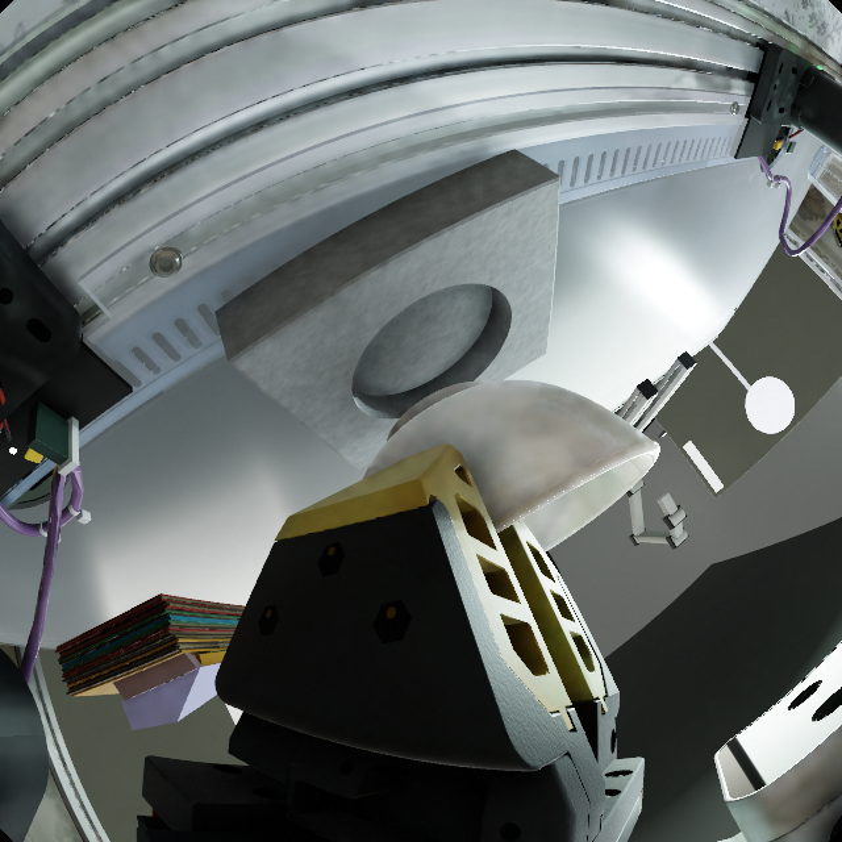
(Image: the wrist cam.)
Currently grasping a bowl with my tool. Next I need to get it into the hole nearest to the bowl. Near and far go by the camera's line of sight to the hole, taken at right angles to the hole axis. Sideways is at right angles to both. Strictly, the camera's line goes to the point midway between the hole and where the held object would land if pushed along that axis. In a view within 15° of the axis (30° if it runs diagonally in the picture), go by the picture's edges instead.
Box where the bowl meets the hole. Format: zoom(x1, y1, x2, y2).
zoom(170, 250, 640, 720)
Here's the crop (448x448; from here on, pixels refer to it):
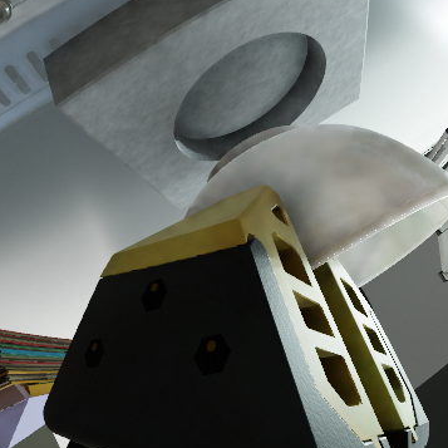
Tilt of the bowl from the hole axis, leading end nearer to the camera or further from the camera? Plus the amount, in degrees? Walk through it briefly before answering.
If it were straight, the bowl would be seen about 66° from end-on
It's seen about 63° from end-on
Its rear end leans 66 - 63 = 3° nearer to the camera, so its leading end points further from the camera
Final answer: 3 degrees further
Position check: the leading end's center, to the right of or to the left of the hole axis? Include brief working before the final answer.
Leading end at (261, 166), hole at (255, 103)
Gap along the axis ≈ 35.5 mm
Pushed straight in, it lands at (221, 107)
Its miss has a component of 29.7 px to the left
Scale that way ≈ 2.11 px/mm
Offset = 29.7 / 2.11 = 14.1 mm
Final answer: left
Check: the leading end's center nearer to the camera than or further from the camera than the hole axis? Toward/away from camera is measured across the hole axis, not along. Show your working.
Leading end at (261, 166), hole at (255, 103)
Gap along the axis ≈ 35.5 mm
Pushed straight in, it lands at (221, 107)
Its miss has a component of 16.0 px nearer to the camera
Scale that way ≈ 1.15 px/mm
Offset = 16.0 / 1.15 = 13.9 mm
Final answer: nearer
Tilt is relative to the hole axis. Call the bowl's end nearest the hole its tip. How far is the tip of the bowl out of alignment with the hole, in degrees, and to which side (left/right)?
3 degrees, right
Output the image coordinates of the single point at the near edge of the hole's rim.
(224, 55)
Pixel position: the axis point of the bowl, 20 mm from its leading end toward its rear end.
(283, 205)
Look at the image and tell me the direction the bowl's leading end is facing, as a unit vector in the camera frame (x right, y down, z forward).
[-0.42, -0.76, 0.49]
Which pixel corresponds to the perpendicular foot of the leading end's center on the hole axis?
(294, 158)
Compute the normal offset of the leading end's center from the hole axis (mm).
19.8
